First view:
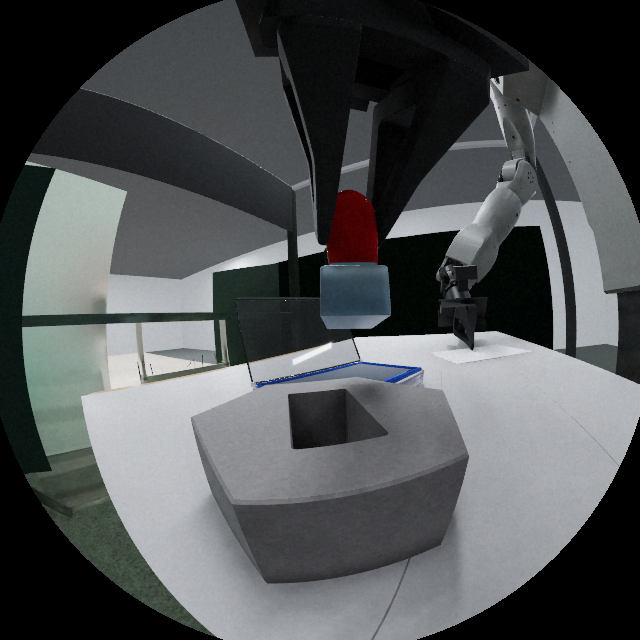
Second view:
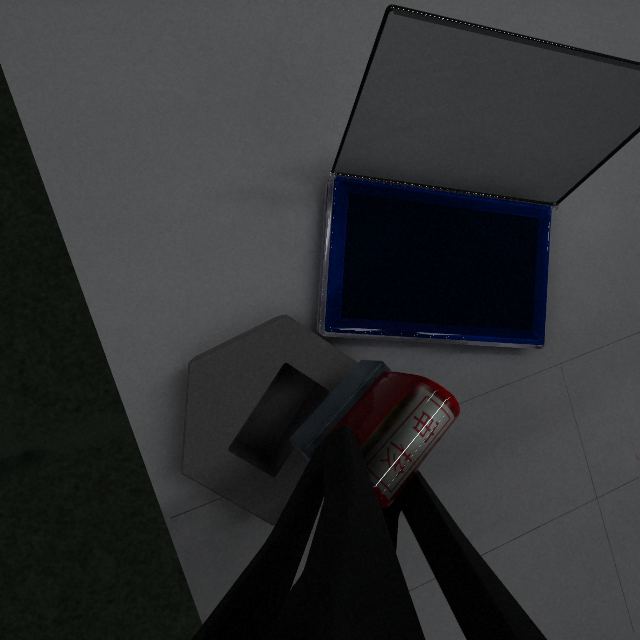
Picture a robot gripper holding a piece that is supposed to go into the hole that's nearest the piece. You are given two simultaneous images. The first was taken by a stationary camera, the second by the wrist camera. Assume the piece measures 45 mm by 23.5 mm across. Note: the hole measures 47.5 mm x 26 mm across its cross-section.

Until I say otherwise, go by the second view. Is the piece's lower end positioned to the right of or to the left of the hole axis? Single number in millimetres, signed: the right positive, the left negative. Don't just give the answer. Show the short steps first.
Leading end at (345, 417), hole at (279, 419)
Gap along the axis ≈ 29.2 mm
Pushed straight in, it lands at (328, 404)
Its miss has a component of 48.9 px to the right
Scale that way ≈ 2.1 px/mm
Offset = 48.9 / 2.1 = 23.3 mm
Answer: 23.3
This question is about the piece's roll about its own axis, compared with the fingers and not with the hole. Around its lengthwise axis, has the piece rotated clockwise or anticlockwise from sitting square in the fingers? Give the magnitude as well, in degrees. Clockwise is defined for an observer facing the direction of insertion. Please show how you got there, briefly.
Across its leading end, its midline runs from (307, 460) to (380, 377)
Square in the fingers, that would run from (317, 467) to (371, 370)
So it's rolled about 13° clockwise
Answer: Clockwise, 13 deg
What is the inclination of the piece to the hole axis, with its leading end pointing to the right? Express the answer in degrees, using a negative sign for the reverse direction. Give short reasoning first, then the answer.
Leading end at (345, 417)
50 mm back along its center line: (410, 443)
If it were straight, that would be at (390, 454)
The difference has a component of 20.3 px to the right
At about 3.18 px/mm, that's 20.3 / 3.18 = 6.4 mm
Its tail end leans asin(6.4 / 50) = 7° that way, so its leading end points to the left
Answer: -7
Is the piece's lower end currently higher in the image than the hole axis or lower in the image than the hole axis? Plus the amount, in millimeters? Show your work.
Leading end at (345, 417), hole at (279, 419)
Gap along the axis ≈ 29.2 mm
Pushed straight in, it lands at (328, 404)
Its miss has a component of 13.4 px toward the top of the picture
Scale that way ≈ 2.13 px/mm
Offset = 13.4 / 2.13 = 6.3 mm
Answer: Higher, 6.3 mm
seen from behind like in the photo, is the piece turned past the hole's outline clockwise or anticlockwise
clockwise
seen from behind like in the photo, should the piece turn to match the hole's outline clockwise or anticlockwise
anticlockwise
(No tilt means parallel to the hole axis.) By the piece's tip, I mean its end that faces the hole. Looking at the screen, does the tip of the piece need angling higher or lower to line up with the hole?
Higher
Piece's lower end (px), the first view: (352, 323)
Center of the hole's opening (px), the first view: (326, 410)
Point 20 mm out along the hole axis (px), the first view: (323, 354)
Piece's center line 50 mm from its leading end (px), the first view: (347, 219)
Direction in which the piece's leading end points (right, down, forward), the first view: [0.00, 0.99, -0.13]
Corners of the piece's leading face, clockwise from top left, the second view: (362, 358), (397, 397), (327, 480), (287, 440)
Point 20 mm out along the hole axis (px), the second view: (285, 430)
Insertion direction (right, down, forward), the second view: [-0.21, 0.01, 0.98]
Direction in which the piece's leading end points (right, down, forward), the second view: [-0.33, 0.07, 0.94]
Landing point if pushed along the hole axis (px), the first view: (355, 390)
